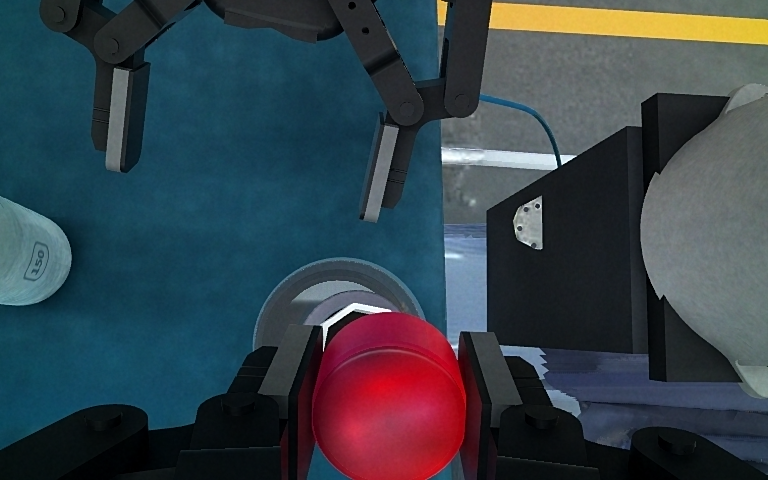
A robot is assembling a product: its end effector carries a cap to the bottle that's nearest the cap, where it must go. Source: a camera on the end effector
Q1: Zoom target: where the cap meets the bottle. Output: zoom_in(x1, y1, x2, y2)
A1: zoom_in(270, 240, 500, 470)
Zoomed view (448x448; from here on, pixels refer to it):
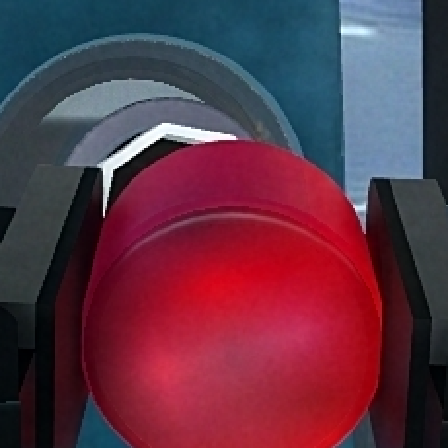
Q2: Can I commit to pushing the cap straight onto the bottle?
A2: Not yet. Swing the cap's back end 7° right and 19° up in the image, pivoting on its leading end. Move the cap 2 mm left and 5 mm up in the image. Then slide it straight on.
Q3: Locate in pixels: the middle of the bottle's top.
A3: [183, 215]
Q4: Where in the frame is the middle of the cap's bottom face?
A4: [232, 271]
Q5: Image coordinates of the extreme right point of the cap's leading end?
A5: [369, 277]
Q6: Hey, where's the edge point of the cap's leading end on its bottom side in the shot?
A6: [232, 397]
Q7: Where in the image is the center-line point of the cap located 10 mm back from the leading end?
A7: [232, 310]
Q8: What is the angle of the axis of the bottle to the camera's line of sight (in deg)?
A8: 6
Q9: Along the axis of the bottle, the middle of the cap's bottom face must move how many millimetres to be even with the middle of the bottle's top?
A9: Can't tell exactly from nearly end-on: about 18 to 38 mm. A side view would settle it.
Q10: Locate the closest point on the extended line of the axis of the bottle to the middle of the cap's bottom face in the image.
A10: [212, 223]
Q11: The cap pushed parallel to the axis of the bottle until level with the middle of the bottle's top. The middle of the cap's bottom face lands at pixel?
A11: [199, 256]
